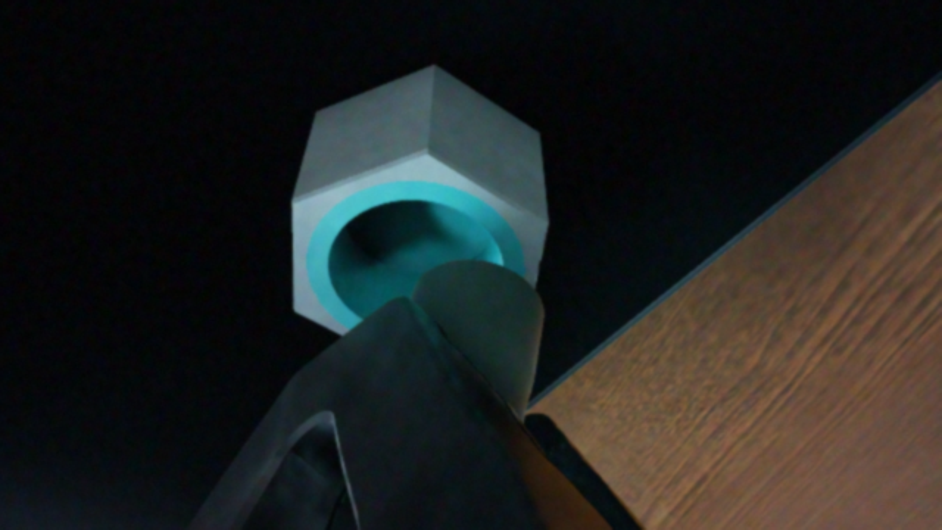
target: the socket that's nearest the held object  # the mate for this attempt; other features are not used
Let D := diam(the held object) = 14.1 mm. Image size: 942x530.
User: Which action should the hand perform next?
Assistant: Swing the held object's tail end 9 deg right and 4 deg towards the camera, pivoting on its leading end. Move the held object 6.9 mm left. Then push it straight in.
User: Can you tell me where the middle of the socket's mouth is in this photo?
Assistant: (415,271)
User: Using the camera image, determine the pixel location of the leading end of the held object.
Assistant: (478,305)
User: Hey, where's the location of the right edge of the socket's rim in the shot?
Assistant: (503,275)
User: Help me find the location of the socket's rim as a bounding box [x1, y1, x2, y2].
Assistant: [327, 200, 503, 334]
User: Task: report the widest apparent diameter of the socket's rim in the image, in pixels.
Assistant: 176 px
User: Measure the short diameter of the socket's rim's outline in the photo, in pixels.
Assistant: 134 px
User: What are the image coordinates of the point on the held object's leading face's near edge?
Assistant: (481,256)
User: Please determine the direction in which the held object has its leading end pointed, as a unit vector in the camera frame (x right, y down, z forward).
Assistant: [0.17, -0.67, 0.72]
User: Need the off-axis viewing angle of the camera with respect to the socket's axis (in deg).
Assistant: 40 deg
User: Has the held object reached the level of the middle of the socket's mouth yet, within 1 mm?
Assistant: No
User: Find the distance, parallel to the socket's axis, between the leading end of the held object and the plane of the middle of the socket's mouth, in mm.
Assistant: 4.9 mm
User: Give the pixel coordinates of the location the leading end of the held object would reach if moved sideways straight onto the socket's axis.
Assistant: (413,301)
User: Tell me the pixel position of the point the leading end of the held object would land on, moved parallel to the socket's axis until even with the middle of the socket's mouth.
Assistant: (478,275)
